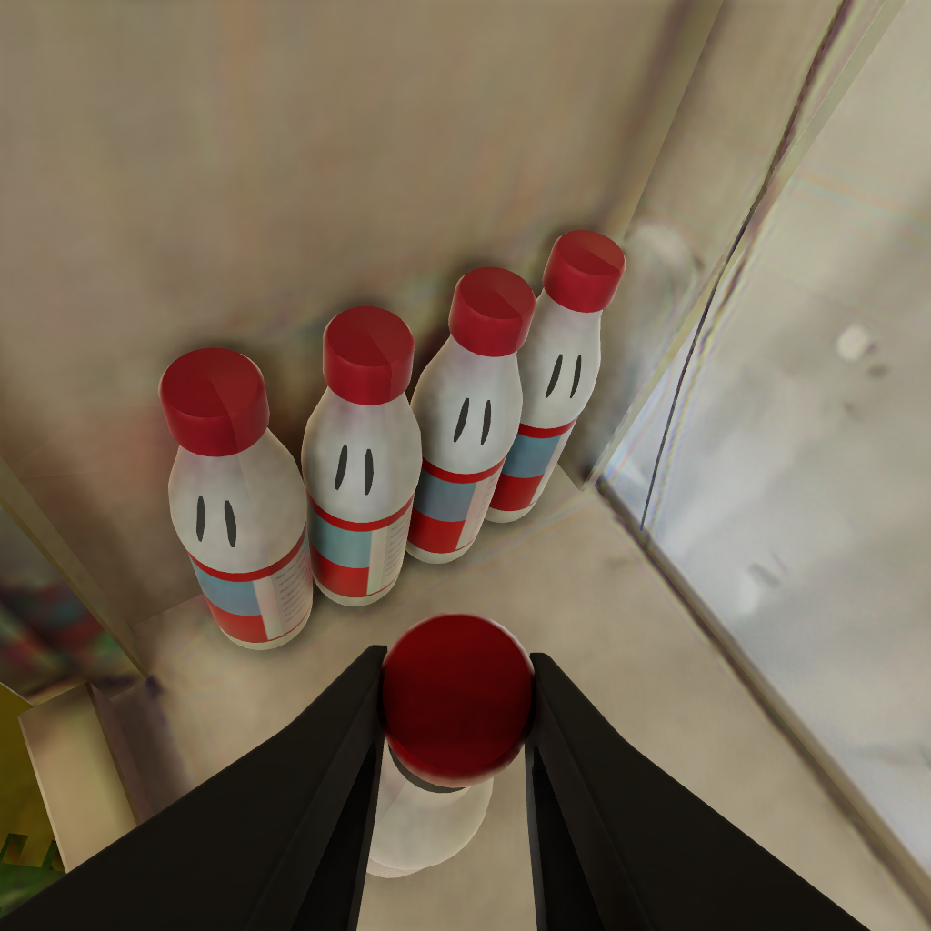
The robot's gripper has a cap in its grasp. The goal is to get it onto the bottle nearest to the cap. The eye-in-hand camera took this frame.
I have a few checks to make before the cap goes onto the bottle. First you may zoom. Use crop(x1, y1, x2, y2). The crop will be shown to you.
crop(370, 590, 680, 900)
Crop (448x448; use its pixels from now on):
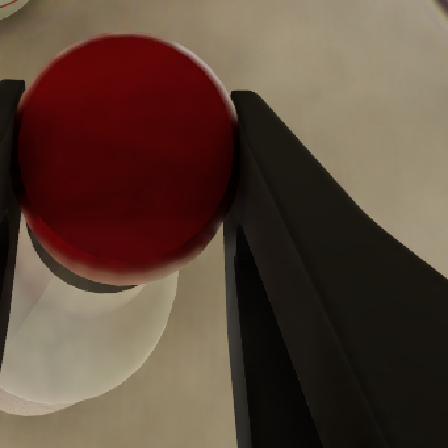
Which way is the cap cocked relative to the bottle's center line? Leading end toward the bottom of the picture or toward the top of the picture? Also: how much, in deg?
5° up
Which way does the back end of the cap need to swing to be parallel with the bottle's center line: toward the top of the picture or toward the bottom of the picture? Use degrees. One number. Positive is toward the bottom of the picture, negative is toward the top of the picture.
-5
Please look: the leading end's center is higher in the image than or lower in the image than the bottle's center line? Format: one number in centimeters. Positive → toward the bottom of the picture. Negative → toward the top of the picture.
-0.05
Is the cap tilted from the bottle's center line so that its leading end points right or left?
Right
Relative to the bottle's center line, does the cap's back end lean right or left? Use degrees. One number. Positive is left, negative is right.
8
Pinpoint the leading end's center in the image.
(124, 166)
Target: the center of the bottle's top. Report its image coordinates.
(104, 204)
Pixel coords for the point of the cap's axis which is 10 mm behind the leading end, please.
(125, 150)
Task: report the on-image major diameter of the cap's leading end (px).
228
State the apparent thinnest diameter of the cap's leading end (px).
215
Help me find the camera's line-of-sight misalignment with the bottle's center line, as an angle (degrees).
14
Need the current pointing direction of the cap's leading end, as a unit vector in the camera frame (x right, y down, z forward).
[-0.02, 0.48, 0.87]
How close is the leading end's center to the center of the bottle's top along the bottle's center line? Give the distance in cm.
Unclear when looking along the axis: roughly 0.70 to 2.10 cm. A side view would help.
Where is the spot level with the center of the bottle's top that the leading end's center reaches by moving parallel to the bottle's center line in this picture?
(103, 201)
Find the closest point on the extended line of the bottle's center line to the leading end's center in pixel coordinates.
(126, 170)
